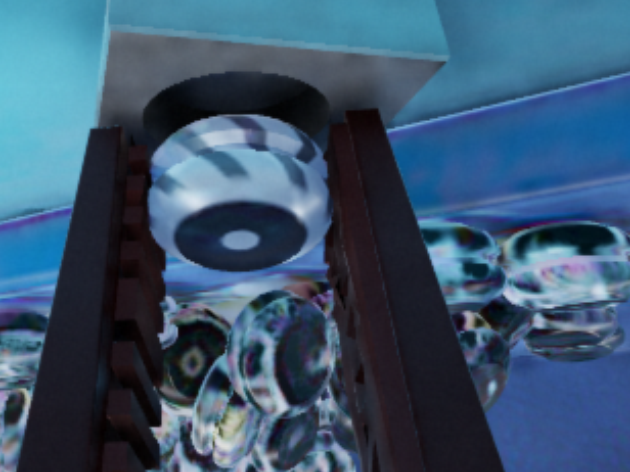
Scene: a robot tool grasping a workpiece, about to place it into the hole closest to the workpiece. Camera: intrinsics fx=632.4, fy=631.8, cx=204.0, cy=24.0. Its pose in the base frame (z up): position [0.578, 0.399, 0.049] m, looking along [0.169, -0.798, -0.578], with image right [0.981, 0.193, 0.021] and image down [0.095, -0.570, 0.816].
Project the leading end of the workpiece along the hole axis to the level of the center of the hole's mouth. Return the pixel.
x=235, y=139
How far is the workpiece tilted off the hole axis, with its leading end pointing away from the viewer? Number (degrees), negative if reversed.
13
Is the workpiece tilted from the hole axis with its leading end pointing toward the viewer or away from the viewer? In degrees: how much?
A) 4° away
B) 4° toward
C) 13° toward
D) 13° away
D
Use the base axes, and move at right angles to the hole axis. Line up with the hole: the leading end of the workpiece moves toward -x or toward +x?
-x
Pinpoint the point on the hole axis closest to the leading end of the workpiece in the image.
x=237, y=136
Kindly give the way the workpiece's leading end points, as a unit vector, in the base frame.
[0.06, -0.21, -0.98]
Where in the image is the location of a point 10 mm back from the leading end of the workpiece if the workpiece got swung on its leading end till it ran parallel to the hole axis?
x=240, y=233
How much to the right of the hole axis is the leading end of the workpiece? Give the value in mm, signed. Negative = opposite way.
0
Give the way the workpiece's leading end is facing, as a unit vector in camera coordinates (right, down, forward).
[-0.01, -0.67, 0.74]
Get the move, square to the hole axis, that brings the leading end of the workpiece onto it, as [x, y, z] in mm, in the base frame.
[-1.2, 5.6, 0.0]
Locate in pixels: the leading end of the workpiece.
x=236, y=155
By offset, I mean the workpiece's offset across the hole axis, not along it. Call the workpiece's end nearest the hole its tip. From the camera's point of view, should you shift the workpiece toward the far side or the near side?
The near side
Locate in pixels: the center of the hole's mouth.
x=236, y=119
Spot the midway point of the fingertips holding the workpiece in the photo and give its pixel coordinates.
x=237, y=176
